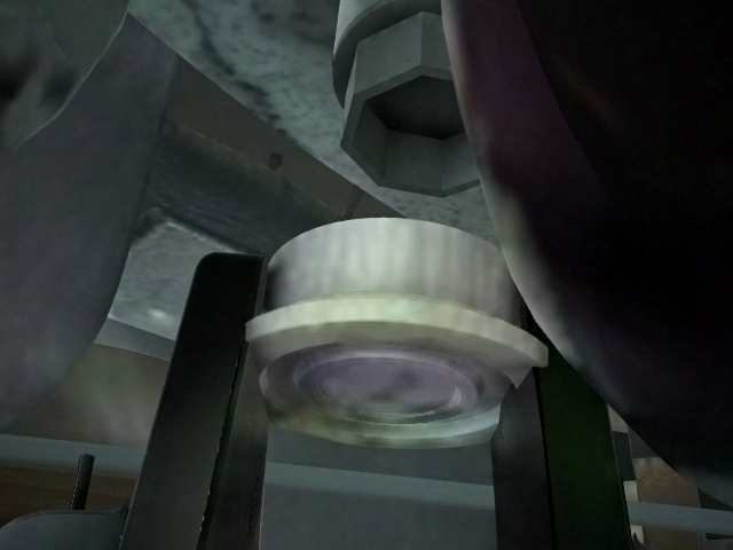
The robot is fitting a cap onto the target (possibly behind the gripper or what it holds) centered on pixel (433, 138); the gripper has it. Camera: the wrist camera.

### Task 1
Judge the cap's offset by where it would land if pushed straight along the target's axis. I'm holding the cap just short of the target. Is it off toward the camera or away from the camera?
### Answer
It's off away from the camera.

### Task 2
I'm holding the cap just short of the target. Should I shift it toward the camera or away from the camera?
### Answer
I should shift it toward the camera.

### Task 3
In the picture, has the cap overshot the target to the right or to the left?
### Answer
It has overshot to the left.

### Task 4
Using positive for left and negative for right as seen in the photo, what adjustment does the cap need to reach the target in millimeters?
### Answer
-4.0 mm

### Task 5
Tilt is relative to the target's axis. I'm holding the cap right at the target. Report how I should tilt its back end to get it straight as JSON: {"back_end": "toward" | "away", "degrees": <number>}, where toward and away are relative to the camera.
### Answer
{"back_end": "toward", "degrees": 1.7}

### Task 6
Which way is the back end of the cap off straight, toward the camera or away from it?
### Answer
Away from the camera, by 1.7°.

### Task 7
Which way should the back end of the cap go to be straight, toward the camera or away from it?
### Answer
Toward the camera, by 1.7°.
